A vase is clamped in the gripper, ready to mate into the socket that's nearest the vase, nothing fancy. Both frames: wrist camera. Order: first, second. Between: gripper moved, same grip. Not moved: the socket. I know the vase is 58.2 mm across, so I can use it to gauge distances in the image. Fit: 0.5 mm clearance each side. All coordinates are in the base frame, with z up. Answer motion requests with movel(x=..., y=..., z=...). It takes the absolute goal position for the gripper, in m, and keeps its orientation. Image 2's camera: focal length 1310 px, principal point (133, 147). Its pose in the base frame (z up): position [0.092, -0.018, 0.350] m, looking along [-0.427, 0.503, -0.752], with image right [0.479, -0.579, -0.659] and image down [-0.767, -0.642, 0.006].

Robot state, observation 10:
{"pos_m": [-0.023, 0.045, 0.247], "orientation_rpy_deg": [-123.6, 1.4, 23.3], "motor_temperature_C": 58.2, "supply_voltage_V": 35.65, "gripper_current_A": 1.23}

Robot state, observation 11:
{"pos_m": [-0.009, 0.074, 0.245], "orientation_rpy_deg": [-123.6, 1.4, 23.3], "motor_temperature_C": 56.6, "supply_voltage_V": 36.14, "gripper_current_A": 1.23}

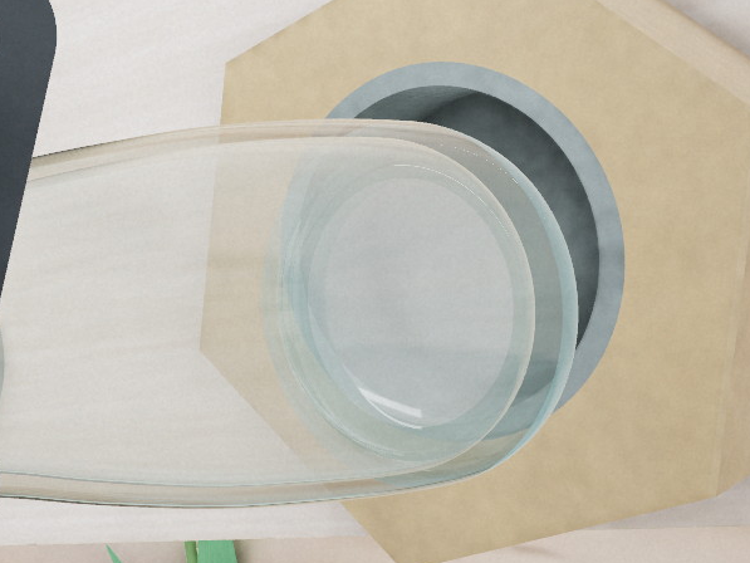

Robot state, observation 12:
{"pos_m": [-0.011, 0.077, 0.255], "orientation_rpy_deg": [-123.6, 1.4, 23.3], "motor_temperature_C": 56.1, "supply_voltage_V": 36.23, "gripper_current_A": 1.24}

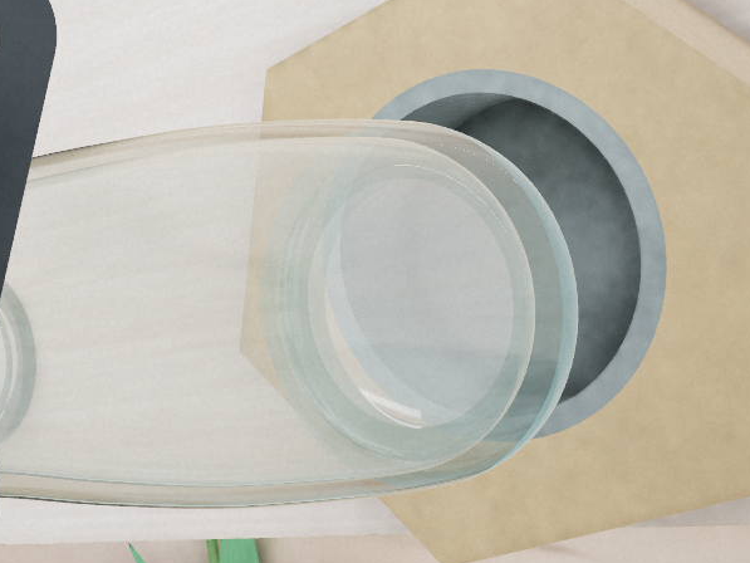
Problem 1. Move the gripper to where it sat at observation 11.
movel(x=-0.009, y=0.074, z=0.245)
